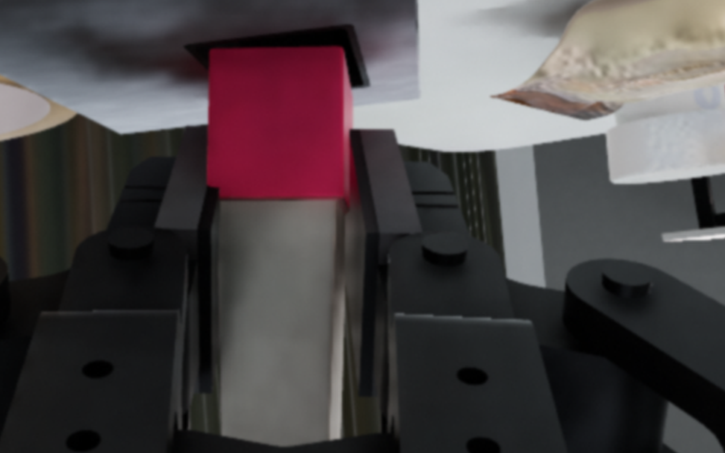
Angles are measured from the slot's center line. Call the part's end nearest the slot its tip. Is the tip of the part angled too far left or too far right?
Too far right

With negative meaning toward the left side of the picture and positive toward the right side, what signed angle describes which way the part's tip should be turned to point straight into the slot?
-6°

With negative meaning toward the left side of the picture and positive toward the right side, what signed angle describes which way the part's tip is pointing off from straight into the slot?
+6°
